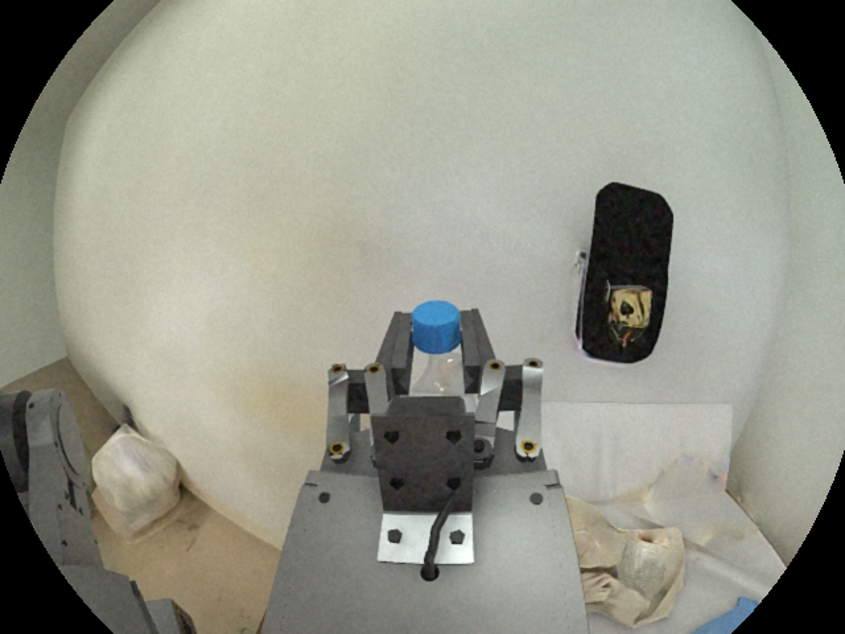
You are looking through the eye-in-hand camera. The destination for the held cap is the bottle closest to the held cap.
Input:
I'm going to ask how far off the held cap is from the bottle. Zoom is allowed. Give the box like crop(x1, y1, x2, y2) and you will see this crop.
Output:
crop(370, 250, 510, 390)
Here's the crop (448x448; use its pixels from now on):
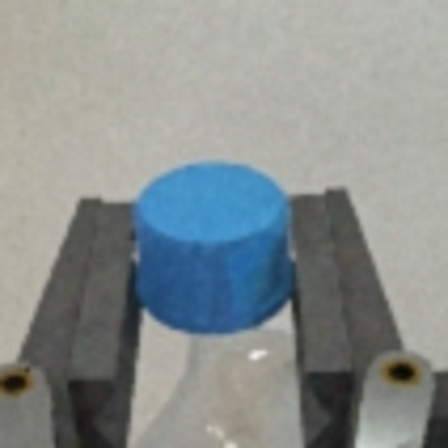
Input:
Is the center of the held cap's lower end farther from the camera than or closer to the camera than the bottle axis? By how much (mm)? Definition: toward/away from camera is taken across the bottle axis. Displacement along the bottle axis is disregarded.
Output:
Can't tell exactly from this view: probably between 1 mm farther and 12 mm farther. I'd look again from closer, or from another side.
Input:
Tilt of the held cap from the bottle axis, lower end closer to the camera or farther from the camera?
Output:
farther
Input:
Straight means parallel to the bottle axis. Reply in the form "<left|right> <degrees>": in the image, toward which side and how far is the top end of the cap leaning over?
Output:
left 7
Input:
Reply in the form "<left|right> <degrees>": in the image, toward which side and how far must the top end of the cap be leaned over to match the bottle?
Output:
right 7
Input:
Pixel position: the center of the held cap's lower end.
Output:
(215, 282)
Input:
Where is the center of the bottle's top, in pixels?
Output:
(252, 332)
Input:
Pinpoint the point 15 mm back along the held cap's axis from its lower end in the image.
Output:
(212, 224)
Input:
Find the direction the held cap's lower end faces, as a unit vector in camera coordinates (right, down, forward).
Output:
[0.07, 0.82, 0.57]
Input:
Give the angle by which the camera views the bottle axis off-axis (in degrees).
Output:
70
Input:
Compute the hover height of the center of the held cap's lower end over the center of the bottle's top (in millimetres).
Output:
7
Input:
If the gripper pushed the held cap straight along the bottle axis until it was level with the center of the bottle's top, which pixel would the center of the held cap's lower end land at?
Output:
(211, 316)
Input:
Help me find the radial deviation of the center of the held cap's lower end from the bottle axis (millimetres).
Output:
11
